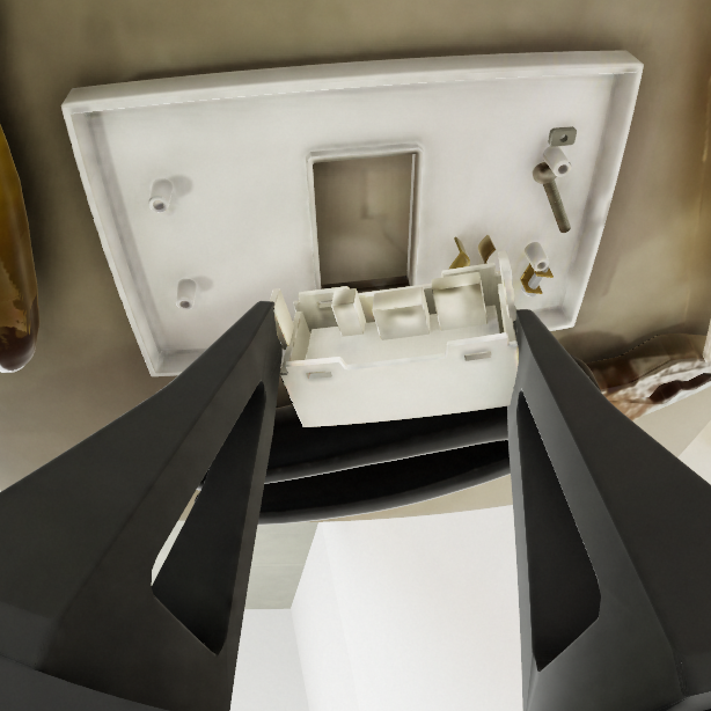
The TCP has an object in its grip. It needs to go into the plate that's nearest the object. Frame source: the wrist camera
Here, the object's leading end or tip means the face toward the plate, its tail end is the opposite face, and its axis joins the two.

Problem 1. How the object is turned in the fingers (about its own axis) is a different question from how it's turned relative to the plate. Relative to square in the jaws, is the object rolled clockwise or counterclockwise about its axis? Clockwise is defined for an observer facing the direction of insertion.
counterclockwise
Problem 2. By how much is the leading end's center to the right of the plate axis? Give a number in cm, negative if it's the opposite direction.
+0.35
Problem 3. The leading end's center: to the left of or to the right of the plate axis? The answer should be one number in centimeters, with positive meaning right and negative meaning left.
+0.35
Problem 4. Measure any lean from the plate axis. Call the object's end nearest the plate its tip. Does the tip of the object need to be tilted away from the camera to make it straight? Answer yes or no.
no
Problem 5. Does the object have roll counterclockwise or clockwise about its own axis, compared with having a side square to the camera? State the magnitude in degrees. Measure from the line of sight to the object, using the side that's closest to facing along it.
counterclockwise, 13.6 degrees
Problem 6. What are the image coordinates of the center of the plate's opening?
(368,245)
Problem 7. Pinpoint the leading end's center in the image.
(403,315)
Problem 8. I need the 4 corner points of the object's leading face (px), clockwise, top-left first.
(290,291), (501,260), (511,335), (316,361)
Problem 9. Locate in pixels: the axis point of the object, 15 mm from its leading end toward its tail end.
(400,365)
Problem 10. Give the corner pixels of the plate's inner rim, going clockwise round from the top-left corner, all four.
(68,113), (636,72), (571,324), (155,373)
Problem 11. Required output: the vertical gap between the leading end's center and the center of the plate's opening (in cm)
2.32 cm
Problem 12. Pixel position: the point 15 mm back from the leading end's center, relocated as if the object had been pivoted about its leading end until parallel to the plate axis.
(418,372)
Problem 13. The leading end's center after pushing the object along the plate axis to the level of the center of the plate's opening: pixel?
(384,242)
